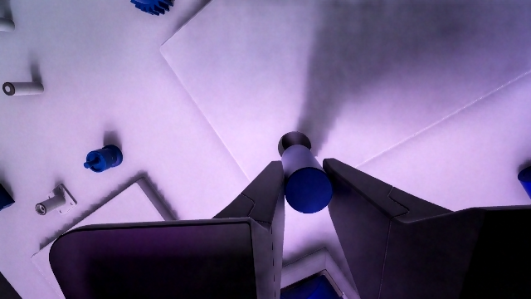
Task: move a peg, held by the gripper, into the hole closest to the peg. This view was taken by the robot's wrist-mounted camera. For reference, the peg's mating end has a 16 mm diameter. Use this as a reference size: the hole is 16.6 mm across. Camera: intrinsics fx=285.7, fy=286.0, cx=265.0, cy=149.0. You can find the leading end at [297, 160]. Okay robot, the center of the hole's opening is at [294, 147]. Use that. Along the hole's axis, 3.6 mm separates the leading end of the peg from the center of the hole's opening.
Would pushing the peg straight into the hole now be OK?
No. Swing the peg's tail end 7° to the left and 8° further from the camera, pivoting on its leading end. Move the peg 3.5 mm to the left and 4.5 mm nearer to the camera. Then guide it straight in.
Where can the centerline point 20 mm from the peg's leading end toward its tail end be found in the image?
[300, 169]
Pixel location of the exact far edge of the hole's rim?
[288, 162]
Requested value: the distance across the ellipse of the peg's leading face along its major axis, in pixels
32 px
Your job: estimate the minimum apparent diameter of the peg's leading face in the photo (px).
31 px
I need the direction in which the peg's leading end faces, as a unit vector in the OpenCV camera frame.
[0.03, -0.16, 0.99]
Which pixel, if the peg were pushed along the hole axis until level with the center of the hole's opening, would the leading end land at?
[297, 158]
